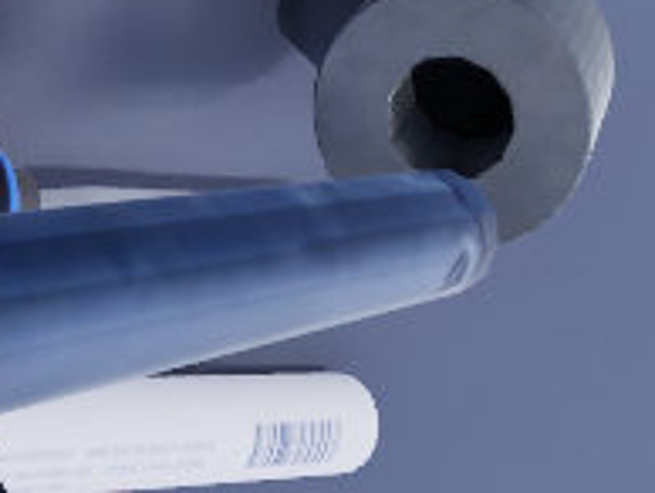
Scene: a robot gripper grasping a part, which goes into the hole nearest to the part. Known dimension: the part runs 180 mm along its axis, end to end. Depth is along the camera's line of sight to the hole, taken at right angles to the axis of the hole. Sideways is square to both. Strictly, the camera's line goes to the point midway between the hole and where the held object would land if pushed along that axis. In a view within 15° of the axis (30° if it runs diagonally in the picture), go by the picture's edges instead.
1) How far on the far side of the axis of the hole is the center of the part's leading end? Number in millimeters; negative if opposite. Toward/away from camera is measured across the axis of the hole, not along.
5.2
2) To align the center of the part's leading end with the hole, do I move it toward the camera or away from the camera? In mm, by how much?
5.2 mm toward
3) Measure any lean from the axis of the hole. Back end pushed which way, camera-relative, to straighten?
Away from the camera.
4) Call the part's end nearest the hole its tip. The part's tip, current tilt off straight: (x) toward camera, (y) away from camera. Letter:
y
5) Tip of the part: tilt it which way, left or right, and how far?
15° to the left
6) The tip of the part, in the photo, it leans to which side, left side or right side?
right
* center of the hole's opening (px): [449, 118]
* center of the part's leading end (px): [438, 231]
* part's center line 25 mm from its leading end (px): [359, 245]
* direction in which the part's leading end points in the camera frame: [0.45, 0.07, 0.89]
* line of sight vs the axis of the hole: 18°
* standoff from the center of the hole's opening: 21.8 mm
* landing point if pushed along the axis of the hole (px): [467, 175]
